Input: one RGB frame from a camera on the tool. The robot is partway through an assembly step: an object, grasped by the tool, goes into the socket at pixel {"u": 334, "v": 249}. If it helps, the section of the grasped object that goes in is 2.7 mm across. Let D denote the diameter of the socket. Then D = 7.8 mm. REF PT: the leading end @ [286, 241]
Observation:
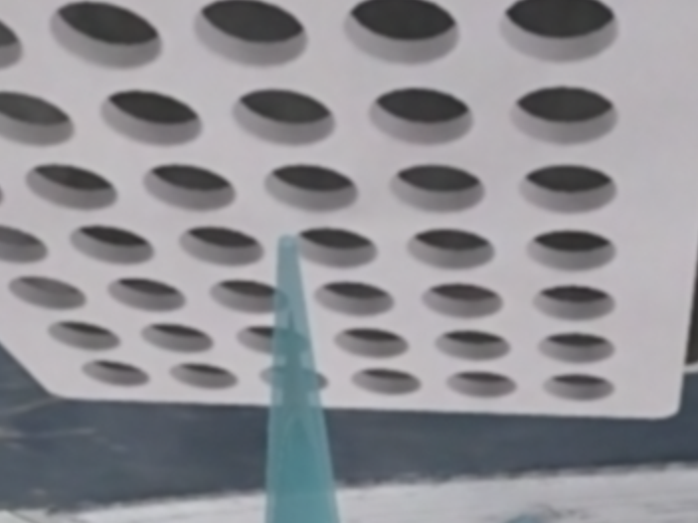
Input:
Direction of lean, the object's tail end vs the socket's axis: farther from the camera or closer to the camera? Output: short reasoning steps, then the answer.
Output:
If it were straight, the object would be seen about 64° from end-on
It's seen about 48° from end-on
Its tail end leans 64 - 48 = 16° closer to the camera, so its leading end points farther from the camera
Final answer: closer
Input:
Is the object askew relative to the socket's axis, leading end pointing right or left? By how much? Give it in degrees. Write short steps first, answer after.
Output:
Leading end at [286, 241]
20 mm back along its center line: [297, 430]
If it were straight, that would be at [260, 459]
The difference has a component of 33.3 px right
At about 12.15 px/mm, that's 33.3 / 12.15 = 2.7 mm
Its tail end leans asin(2.7 / 20) = 8° that way, so its leading end points left
Final answer: left, 8°
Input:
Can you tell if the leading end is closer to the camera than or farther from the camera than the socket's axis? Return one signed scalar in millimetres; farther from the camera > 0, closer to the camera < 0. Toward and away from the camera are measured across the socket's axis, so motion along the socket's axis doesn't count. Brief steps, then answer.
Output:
Leading end at [286, 241], socket at [334, 249]
Gap along the axis ≈ 1.9 mm
Pushed straight in, it lands at [289, 220]
Its miss has a component of 22.3 px closer to the camera
Scale that way ≈ 5.24 px/mm
Offset = 22.3 / 5.24 = 4.3 mm
Final answer: -4.3
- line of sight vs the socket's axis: 64°
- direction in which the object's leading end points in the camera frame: [-0.06, -0.89, 0.45]
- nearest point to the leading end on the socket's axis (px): [332, 268]
